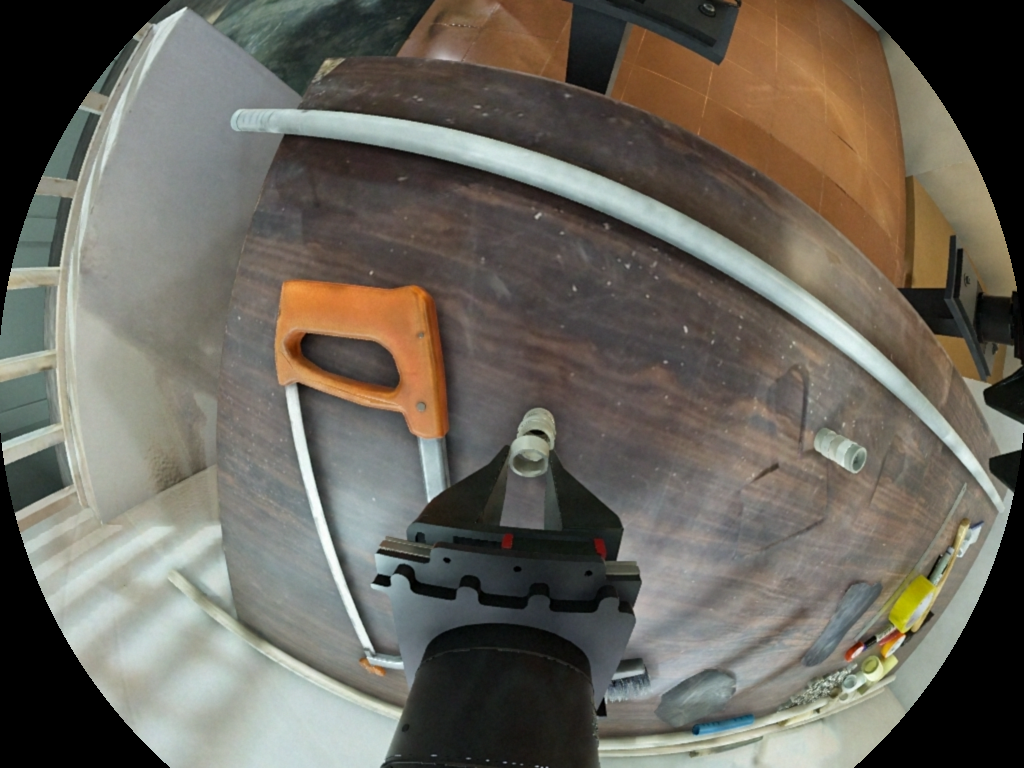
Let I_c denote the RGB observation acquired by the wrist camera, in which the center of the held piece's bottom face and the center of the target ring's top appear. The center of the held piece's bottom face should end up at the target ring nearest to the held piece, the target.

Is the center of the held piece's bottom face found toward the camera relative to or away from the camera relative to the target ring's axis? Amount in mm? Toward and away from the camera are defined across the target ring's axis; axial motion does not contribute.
away, 0.1 mm

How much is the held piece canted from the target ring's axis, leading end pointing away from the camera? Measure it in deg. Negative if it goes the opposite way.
-22

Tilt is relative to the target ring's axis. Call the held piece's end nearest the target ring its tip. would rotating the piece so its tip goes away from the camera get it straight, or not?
yes

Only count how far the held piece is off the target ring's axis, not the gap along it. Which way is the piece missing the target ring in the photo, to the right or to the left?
It's missing it to the left.

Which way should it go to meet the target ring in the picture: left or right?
Right
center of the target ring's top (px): x=535, y=443
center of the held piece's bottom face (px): x=530, y=450
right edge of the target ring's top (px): x=554, y=444
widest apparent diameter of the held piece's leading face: 39 px
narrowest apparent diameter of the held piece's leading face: 29 px
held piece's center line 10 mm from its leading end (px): x=528, y=463
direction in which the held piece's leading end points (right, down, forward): [0.10, -0.53, 0.84]
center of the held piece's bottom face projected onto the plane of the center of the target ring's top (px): x=530, y=443
